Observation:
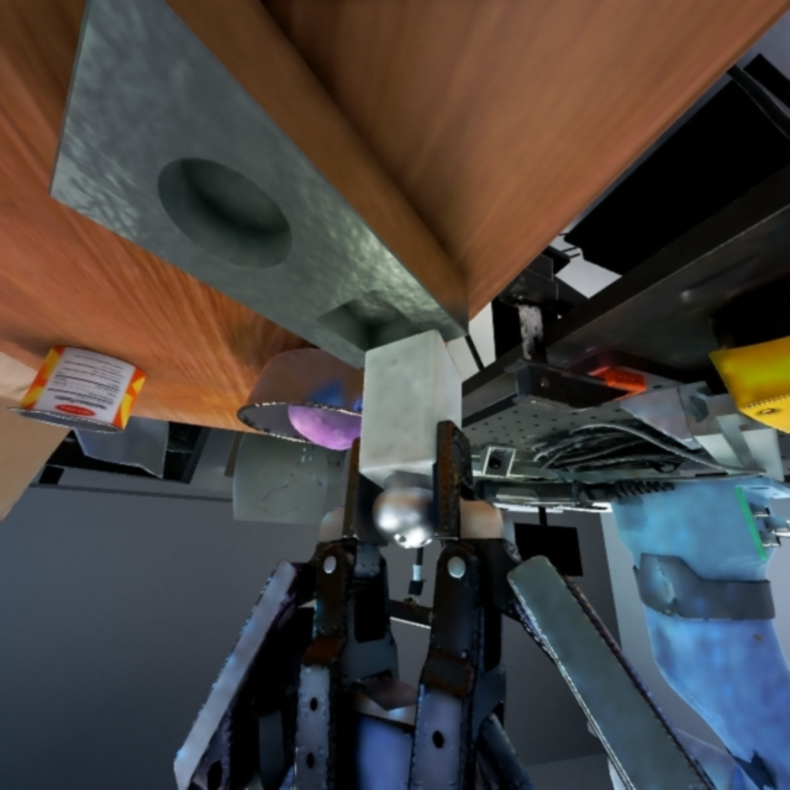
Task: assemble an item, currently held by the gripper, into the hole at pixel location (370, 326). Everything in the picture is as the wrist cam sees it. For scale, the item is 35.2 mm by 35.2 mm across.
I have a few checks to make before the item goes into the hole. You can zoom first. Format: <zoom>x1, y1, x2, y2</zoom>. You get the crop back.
<zoom>190, 220, 620, 650</zoom>
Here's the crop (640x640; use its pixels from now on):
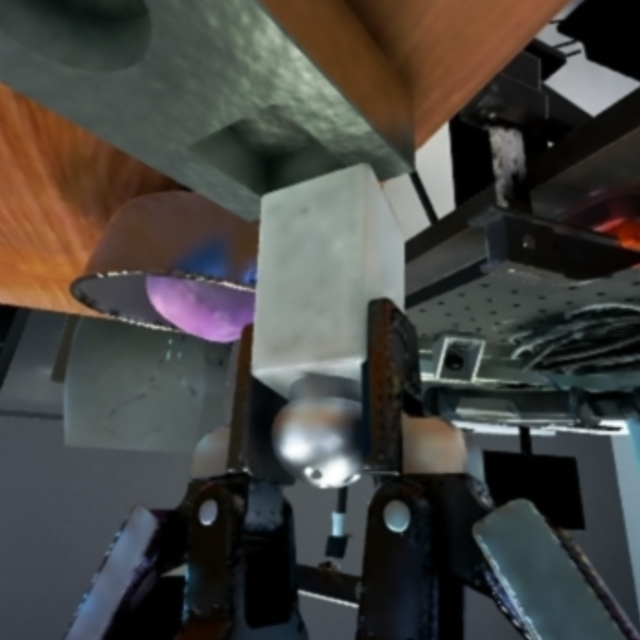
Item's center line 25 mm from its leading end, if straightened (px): [331, 289]
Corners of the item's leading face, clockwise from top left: [259, 194], [368, 159], [406, 234], [310, 257]

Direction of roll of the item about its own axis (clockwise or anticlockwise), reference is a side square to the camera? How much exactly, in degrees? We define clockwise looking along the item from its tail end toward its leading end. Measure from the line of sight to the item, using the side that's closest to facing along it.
25° anticlockwise

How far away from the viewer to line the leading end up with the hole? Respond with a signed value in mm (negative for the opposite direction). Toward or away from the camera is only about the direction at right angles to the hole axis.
-11

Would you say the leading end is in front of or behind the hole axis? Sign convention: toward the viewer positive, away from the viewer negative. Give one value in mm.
-11
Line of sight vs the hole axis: 57°

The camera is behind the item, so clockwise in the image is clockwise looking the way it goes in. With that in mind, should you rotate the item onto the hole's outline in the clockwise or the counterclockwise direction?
Rotate it in the counterclockwise direction.
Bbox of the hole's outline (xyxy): [183, 102, 351, 199]
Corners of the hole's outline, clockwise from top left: [183, 147], [274, 102], [351, 170], [265, 199]
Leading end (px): [335, 215]

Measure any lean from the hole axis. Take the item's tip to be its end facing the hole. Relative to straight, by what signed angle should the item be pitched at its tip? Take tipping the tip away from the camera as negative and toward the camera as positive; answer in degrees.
+15°
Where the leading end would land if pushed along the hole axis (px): [337, 185]
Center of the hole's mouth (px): [269, 159]
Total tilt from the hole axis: 15°
